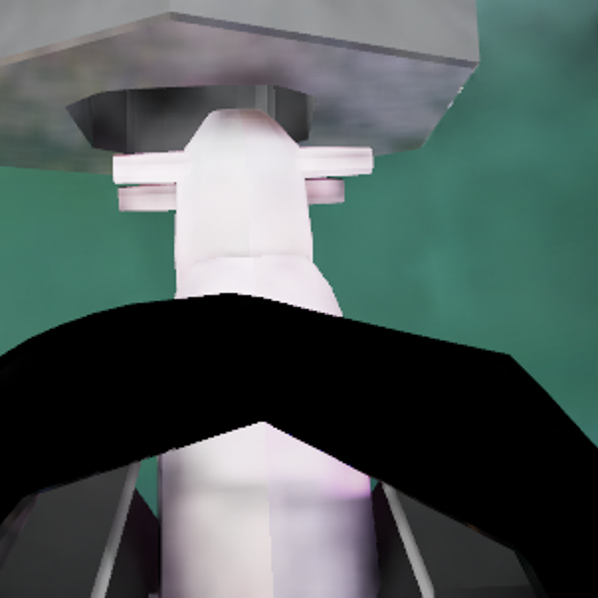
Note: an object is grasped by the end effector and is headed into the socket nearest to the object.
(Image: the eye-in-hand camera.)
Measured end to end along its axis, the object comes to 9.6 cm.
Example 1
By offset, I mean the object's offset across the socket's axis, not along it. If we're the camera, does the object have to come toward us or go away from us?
away from us

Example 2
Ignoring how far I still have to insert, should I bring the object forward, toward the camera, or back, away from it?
I should bring it back.

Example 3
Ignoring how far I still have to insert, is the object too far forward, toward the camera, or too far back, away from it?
It's too far forward.

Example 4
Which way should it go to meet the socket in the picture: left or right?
Left
